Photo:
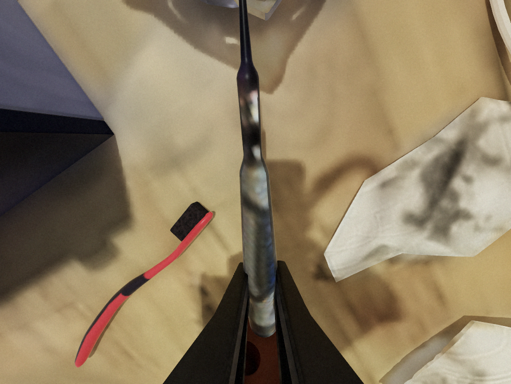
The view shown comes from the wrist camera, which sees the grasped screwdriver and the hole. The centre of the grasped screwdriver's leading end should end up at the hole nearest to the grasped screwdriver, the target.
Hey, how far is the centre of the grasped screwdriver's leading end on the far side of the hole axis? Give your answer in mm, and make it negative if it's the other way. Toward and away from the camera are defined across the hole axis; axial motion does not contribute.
4.1
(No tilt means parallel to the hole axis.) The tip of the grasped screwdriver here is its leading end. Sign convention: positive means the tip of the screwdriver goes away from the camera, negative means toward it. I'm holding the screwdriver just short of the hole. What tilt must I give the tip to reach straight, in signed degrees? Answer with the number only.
-15.6
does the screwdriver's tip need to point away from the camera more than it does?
no
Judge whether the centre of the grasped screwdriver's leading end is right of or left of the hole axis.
Right
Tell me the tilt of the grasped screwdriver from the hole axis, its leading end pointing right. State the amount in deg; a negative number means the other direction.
10.2
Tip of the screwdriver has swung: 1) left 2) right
2
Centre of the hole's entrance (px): (244, 356)
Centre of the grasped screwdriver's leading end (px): (263, 321)
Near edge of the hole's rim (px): (239, 374)
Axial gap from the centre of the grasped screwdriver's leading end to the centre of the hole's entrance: 26.1 mm
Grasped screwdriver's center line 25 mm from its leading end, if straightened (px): (272, 286)
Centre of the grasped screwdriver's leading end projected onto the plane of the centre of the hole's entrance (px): (256, 353)
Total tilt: 18.5°
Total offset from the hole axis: 7.5 mm
